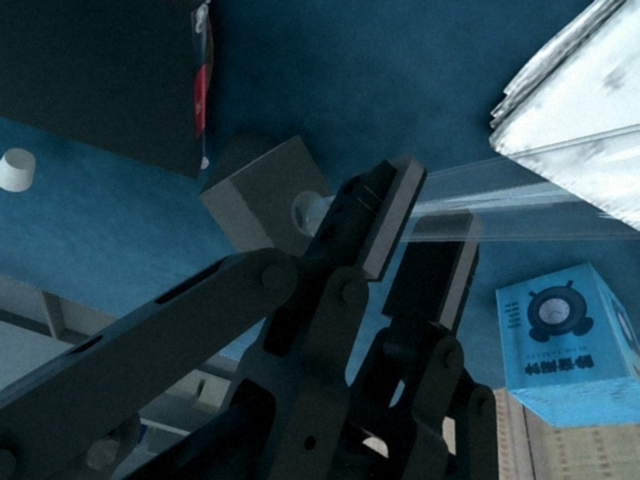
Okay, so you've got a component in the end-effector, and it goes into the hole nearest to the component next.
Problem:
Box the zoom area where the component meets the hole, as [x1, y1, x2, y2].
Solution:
[260, 180, 370, 290]
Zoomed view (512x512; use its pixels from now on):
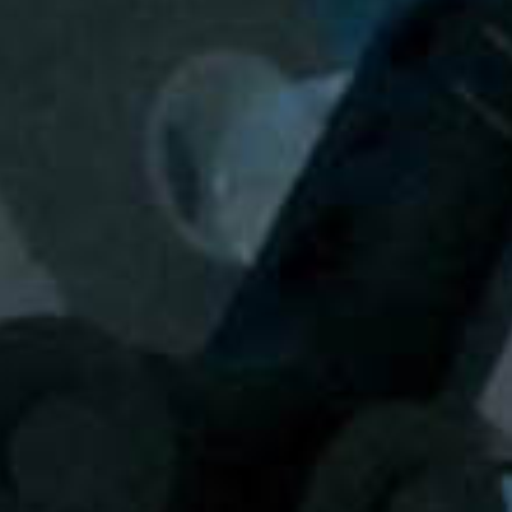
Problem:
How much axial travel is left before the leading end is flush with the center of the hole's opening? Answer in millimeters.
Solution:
18 mm
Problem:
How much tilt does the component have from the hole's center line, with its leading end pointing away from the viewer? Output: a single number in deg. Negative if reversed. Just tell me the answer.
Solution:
+10
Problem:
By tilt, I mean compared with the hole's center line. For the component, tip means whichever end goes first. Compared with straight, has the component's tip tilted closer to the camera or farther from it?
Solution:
Farther from the camera.
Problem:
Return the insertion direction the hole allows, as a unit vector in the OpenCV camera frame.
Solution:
[-0.60, 0.09, 0.80]
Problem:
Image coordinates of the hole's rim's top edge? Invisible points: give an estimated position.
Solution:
(216, 61)
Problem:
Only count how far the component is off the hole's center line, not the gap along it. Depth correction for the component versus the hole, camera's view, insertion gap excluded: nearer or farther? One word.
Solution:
farther
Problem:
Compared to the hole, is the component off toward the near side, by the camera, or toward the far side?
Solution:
Toward the near side, 7 mm.
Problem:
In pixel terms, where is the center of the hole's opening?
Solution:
(239, 157)
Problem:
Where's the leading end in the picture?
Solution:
(302, 188)
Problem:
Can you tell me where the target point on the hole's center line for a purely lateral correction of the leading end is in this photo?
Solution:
(345, 130)
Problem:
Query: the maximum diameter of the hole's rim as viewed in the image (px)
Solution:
196
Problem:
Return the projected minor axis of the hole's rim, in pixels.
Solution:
157
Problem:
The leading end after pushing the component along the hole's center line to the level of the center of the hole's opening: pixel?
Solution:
(197, 210)
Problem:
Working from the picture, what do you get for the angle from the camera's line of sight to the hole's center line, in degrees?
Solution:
36
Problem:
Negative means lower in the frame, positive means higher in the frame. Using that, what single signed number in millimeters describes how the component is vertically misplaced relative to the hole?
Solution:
-4 mm
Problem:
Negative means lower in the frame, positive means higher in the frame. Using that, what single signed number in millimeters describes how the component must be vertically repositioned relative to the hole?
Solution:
+4 mm
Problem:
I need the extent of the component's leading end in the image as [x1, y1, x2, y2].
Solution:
[210, 86, 389, 289]
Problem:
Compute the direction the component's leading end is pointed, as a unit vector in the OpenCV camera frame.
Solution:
[-0.46, 0.01, 0.89]
